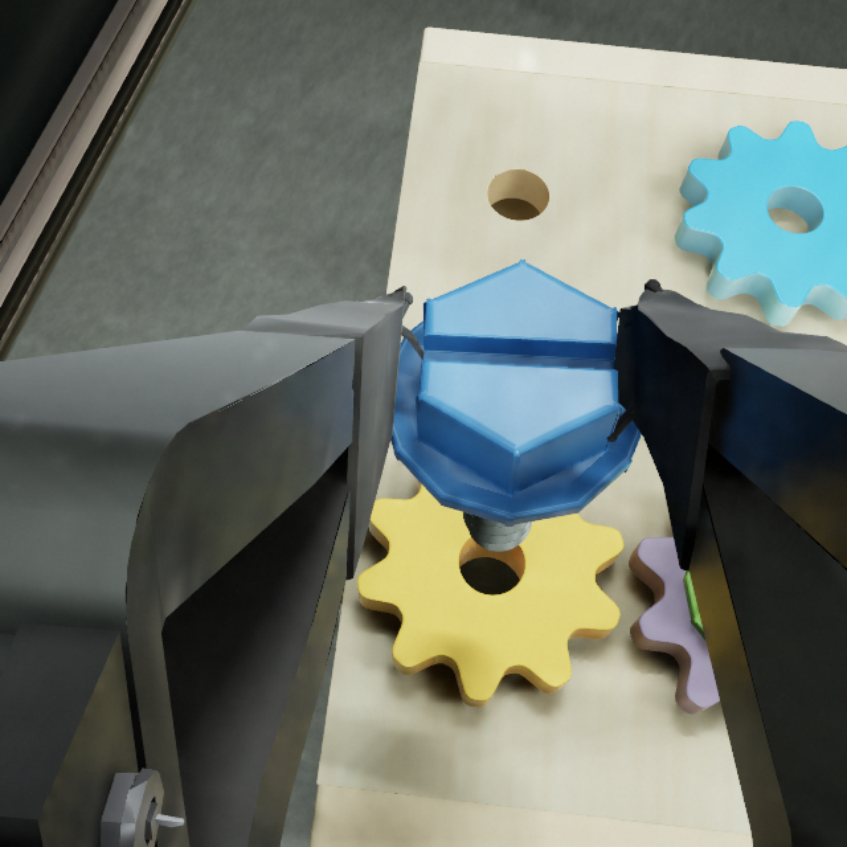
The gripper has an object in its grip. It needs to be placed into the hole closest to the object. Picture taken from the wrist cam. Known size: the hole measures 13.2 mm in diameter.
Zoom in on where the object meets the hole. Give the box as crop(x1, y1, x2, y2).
crop(320, 400, 590, 670)
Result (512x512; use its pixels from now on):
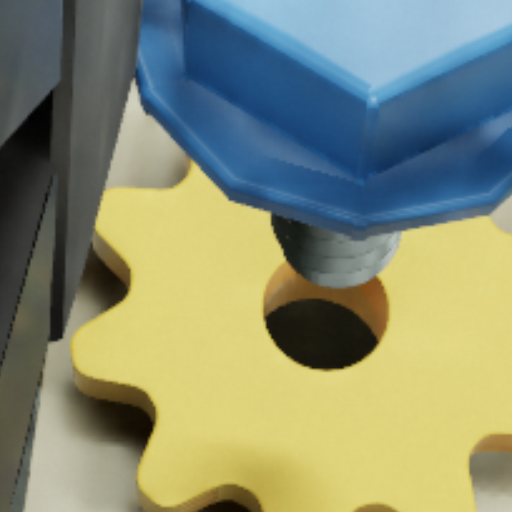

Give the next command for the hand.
Swing the object's top 3° to the right, pivoting on its leading end. Move the object 1 mm to the right and 3 mm further from the camera. Then slide it straight in.

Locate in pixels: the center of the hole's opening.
(325, 308)

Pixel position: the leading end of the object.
(339, 234)

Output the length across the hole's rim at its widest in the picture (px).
127 px

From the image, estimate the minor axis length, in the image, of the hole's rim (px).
120 px

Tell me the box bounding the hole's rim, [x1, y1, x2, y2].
[262, 247, 388, 370]

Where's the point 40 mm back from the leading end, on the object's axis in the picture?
(367, 39)

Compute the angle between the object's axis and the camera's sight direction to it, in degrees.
20°

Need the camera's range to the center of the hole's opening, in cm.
20.8 cm

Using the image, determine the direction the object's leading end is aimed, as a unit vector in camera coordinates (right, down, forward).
[0.02, 0.43, 0.90]

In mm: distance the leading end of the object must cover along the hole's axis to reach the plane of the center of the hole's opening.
34 mm

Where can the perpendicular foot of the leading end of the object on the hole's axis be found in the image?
(358, 202)

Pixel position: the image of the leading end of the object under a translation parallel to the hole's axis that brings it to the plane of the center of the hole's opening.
(309, 335)

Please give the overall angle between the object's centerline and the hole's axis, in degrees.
3°
